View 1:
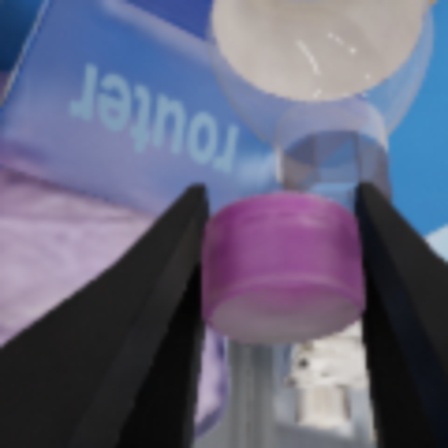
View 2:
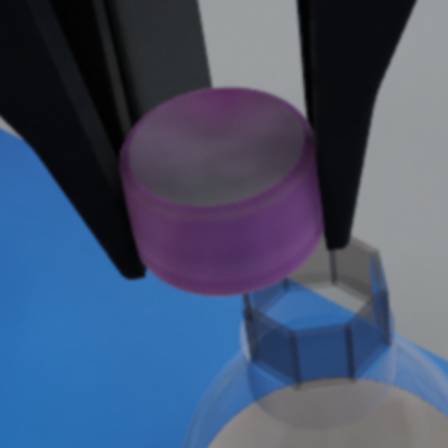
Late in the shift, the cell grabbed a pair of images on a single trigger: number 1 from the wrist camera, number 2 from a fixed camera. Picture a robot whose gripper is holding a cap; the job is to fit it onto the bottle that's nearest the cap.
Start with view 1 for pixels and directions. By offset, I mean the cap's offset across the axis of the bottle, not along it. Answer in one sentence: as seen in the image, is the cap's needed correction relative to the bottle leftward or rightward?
Its needed correction is rightward.

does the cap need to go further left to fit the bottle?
no

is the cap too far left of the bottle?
yes

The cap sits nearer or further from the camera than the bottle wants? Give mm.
Nearer, 6 mm.

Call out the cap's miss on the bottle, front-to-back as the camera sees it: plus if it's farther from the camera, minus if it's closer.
-6 mm

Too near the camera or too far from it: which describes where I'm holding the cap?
Too near the camera.

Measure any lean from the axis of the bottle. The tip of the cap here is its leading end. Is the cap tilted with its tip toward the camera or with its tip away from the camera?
It's tilted 2° with its tip toward the camera.
